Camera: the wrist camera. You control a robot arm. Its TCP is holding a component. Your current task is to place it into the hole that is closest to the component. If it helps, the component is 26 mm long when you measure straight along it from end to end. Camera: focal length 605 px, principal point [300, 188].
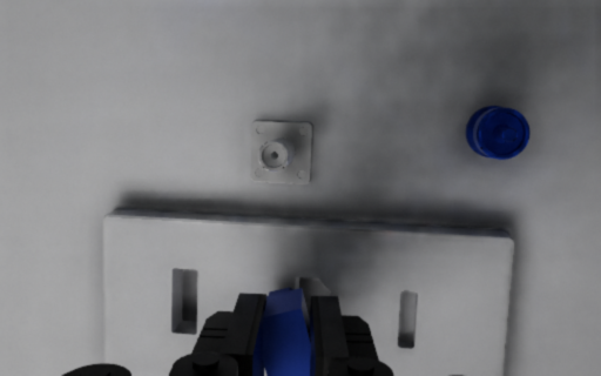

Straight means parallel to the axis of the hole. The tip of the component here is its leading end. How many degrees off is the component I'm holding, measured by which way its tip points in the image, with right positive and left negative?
-5.7°

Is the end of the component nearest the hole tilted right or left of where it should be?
left

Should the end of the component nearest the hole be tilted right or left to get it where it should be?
right

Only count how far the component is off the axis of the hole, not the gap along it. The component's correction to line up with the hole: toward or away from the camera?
Toward

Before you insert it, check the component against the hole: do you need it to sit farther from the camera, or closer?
Closer

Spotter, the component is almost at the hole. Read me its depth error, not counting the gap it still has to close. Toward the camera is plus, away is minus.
-2.9 mm

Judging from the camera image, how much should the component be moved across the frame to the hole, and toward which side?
5.5 mm toward the right

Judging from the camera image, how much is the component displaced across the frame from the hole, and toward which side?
5.5 mm toward the left
